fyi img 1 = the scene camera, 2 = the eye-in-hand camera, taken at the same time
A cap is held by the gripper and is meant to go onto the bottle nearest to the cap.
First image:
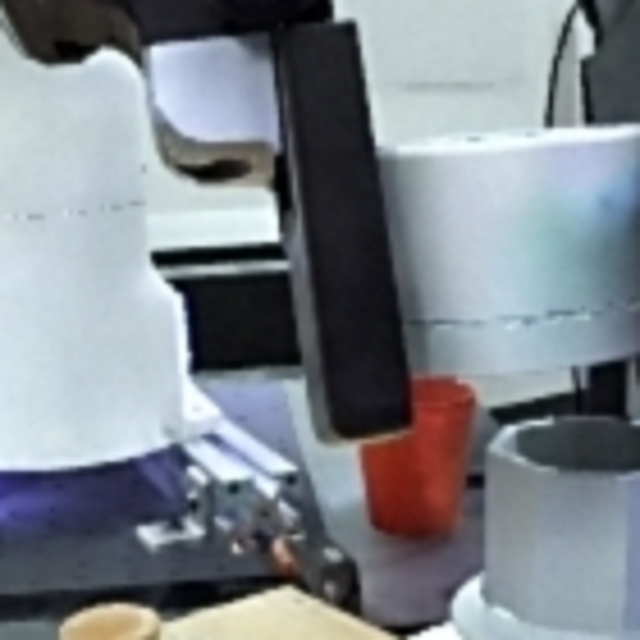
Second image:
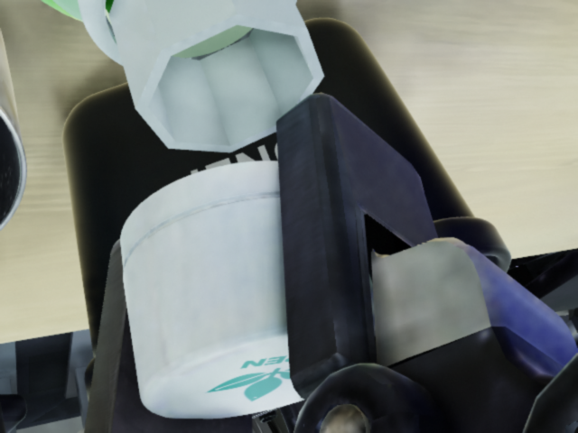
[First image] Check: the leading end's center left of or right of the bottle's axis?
Left

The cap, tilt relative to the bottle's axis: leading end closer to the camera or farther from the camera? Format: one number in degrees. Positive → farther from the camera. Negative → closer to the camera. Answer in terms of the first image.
-1

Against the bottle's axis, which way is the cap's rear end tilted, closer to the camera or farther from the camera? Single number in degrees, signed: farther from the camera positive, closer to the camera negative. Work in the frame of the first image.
+1

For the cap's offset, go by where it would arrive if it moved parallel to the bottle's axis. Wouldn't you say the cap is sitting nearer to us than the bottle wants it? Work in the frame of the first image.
Yes

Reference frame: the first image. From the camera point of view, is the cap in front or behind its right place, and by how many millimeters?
In front, 8.4 mm

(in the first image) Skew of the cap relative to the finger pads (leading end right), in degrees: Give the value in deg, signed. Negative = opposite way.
0

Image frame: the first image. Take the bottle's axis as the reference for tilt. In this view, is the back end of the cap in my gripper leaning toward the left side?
Yes
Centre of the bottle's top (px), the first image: (600, 444)
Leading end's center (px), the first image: (514, 345)
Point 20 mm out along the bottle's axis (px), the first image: (605, 258)
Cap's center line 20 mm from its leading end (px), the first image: (497, 143)
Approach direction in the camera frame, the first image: [0.00, 0.91, 0.41]
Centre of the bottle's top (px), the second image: (233, 92)
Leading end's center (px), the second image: (234, 227)
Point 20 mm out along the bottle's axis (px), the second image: (283, 221)
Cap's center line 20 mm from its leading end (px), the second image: (268, 373)
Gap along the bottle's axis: 12.3 mm
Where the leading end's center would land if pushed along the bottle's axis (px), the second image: (209, 154)
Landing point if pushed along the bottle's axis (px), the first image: (513, 465)

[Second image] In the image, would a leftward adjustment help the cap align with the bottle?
No
